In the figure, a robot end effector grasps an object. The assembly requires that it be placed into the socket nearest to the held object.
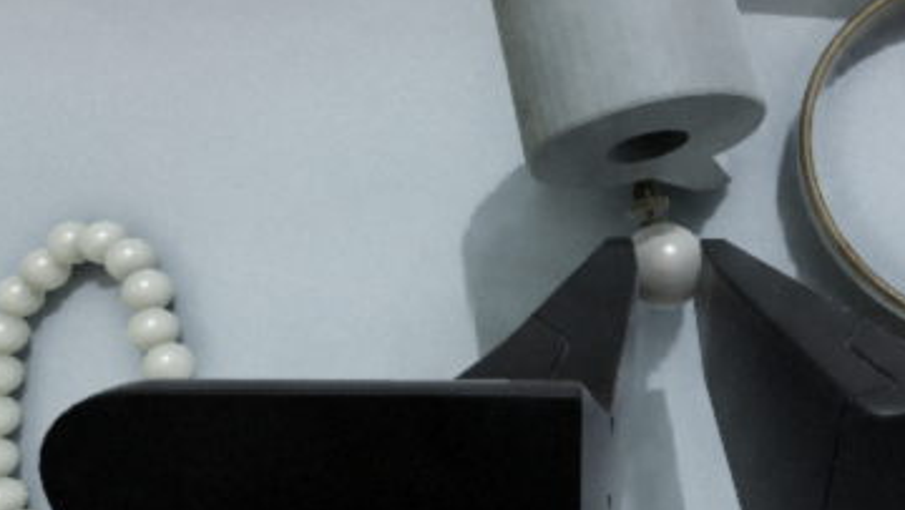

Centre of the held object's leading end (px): (641, 182)
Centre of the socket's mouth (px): (647, 147)
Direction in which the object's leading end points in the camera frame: [-0.23, -0.93, 0.30]
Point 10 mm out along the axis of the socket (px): (663, 212)
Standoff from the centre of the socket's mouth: 2.3 mm
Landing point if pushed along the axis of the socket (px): (637, 168)

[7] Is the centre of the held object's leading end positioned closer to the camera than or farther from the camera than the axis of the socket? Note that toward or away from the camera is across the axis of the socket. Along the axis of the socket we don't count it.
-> Farther

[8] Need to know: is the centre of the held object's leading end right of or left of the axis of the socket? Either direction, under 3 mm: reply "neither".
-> neither

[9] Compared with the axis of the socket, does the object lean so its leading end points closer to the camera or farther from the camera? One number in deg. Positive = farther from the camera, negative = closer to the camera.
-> 4

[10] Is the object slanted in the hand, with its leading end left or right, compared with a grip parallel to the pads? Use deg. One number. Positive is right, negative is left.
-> -14
